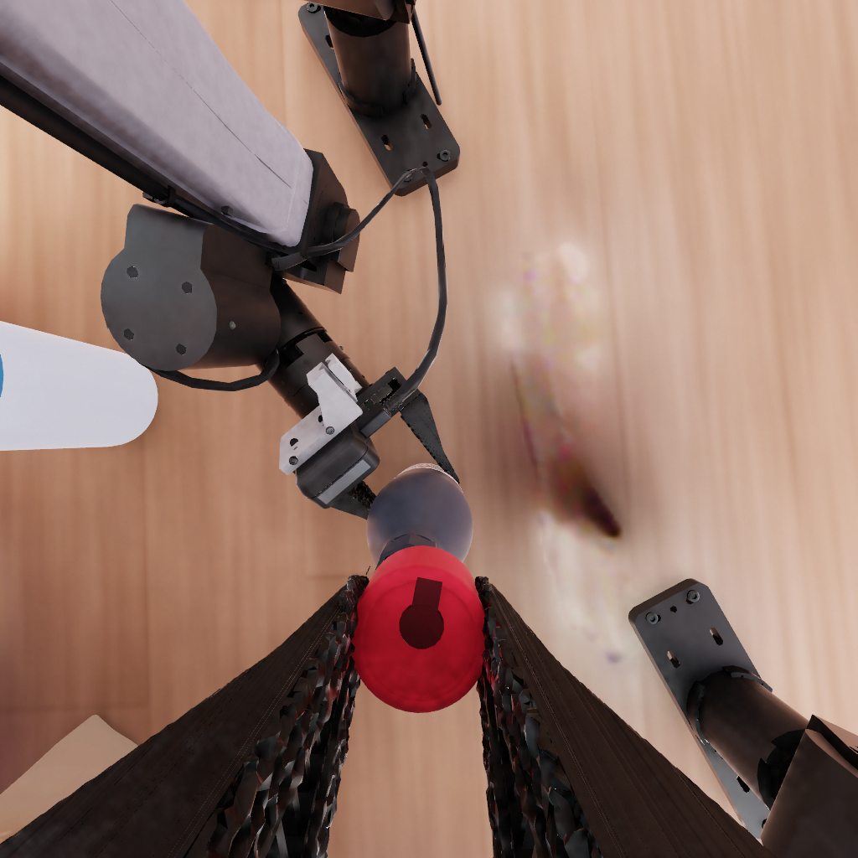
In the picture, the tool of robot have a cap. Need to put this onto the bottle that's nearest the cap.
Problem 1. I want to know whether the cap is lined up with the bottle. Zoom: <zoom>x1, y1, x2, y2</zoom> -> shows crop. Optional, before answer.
<zoom>320, 520, 520, 720</zoom>
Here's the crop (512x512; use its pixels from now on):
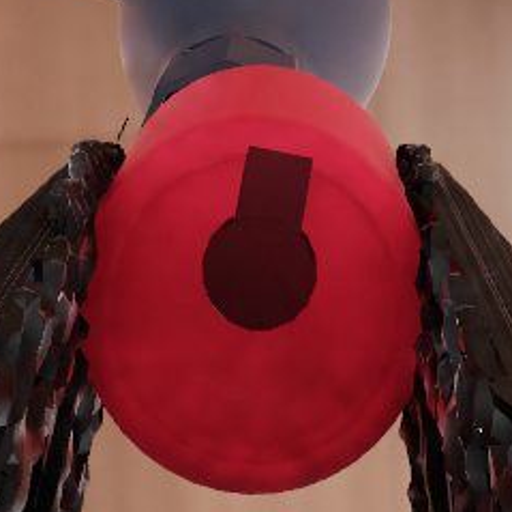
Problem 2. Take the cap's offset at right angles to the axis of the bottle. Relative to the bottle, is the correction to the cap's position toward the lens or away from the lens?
Away from the lens
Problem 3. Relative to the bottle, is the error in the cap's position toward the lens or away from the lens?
Toward the lens
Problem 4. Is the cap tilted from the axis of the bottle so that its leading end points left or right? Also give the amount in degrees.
0°
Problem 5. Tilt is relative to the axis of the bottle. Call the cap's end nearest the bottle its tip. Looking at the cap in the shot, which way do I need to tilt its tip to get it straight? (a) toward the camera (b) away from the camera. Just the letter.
a
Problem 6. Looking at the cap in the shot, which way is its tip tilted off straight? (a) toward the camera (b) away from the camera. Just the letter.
b
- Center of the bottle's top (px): x=225, y=158
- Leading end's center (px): x=261, y=213
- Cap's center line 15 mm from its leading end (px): x=255, y=284
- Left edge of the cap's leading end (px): x=117, y=188
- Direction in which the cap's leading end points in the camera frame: [0.02, 0.08, 1.00]
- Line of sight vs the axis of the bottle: 22°
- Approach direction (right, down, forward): [0.03, 0.04, 1.00]
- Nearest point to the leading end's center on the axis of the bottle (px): x=206, y=249
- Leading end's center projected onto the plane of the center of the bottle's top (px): x=269, y=129
